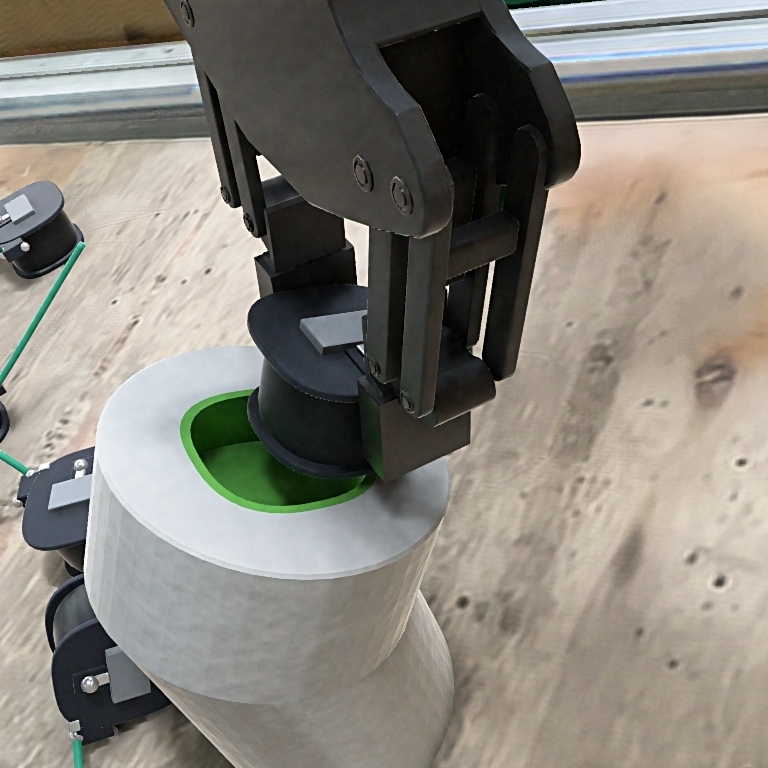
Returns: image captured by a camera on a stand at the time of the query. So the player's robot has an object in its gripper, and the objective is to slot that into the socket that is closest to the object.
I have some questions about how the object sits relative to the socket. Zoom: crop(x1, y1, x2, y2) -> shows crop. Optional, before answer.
crop(90, 200, 510, 620)
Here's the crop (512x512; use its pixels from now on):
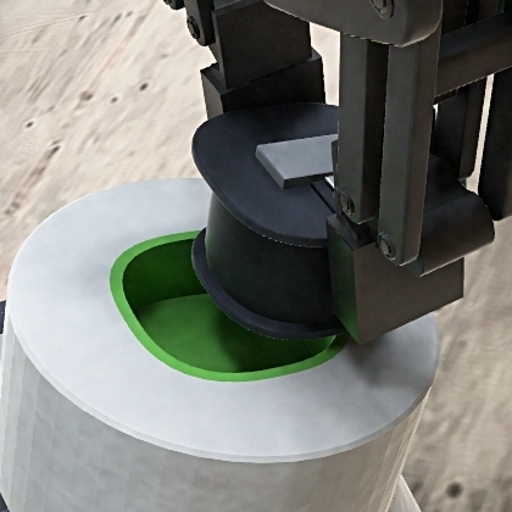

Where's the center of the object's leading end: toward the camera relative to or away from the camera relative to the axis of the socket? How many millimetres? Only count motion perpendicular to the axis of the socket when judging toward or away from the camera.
away, 6.1 mm

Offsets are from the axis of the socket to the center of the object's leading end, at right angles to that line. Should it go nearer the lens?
Yes

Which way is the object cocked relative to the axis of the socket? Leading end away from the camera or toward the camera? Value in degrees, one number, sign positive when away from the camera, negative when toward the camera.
1

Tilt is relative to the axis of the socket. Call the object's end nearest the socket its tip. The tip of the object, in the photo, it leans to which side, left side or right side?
right

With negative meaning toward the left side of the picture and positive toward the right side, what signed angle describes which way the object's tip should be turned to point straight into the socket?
-2°

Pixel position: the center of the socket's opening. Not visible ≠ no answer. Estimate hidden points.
(231, 299)

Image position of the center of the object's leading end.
(292, 274)

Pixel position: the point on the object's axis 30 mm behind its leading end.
(325, 118)

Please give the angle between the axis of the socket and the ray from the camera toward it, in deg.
52°

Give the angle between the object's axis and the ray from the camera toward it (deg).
52°

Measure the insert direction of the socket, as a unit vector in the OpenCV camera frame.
[-0.22, 0.80, 0.56]

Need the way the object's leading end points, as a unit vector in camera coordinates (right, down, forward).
[-0.19, 0.80, 0.57]

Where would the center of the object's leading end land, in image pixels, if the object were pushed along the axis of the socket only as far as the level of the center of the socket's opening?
(289, 289)

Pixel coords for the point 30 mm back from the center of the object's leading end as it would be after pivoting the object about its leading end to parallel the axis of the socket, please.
(332, 118)
